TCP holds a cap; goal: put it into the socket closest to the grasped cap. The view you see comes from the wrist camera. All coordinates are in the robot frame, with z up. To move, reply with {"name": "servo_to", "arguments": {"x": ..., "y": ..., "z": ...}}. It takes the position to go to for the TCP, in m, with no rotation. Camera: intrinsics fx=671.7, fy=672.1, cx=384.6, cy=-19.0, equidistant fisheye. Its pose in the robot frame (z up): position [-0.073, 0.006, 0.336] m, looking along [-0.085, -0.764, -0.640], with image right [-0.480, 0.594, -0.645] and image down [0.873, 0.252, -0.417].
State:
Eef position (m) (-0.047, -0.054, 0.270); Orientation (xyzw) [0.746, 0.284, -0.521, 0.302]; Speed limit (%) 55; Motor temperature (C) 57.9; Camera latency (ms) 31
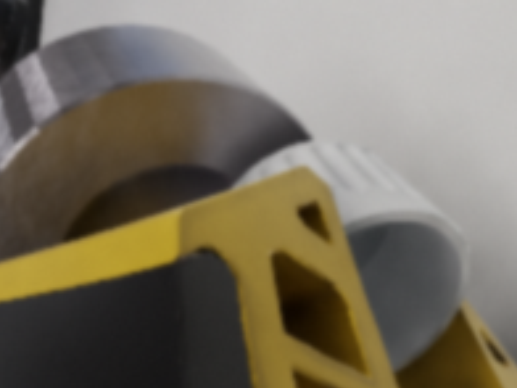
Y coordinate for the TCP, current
-0.054 m
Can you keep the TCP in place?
{"name": "servo_to", "arguments": {"x": -0.047, "y": -0.054, "z": 0.270}}
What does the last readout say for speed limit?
55%
